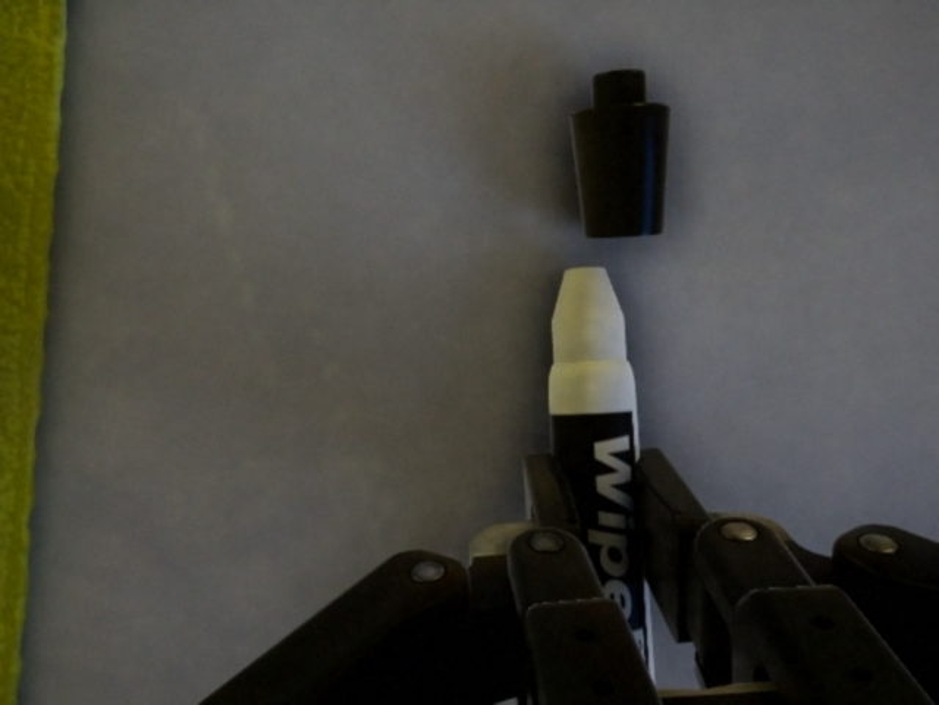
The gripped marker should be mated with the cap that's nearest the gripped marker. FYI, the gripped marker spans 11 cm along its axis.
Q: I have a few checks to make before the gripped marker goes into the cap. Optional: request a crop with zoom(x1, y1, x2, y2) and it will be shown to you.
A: zoom(380, 190, 710, 520)
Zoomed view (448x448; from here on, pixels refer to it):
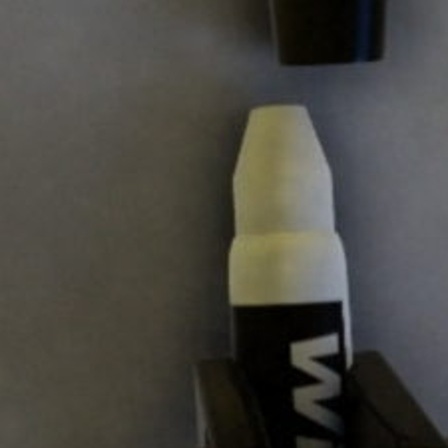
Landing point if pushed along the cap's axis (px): (276, 63)
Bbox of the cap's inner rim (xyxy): [279, 57, 382, 63]
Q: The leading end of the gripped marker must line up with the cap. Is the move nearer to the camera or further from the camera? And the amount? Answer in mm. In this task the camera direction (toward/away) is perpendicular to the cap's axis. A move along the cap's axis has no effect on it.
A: Unclear from this view: somewhere between 7.0 mm nearer and 24.0 mm further. A closer look or another angle would help.
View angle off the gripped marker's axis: 82°
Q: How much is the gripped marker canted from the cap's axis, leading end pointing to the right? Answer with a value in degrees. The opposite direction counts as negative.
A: -1
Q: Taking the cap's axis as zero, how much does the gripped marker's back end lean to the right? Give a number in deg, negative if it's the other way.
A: +1
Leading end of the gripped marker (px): (278, 109)
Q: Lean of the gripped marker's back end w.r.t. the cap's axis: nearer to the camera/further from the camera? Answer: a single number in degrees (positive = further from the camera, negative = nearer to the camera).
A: -12
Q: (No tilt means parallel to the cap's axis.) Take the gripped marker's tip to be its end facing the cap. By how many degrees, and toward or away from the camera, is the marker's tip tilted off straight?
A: 12 degrees, away from the camera.
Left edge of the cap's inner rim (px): (279, 63)
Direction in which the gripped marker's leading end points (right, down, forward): [-0.05, -1.00, 0.05]
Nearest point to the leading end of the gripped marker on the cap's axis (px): (332, 107)
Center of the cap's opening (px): (330, 60)
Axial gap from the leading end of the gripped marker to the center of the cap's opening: 6.8 mm
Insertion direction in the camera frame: [-0.06, -0.98, -0.16]
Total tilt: 12°
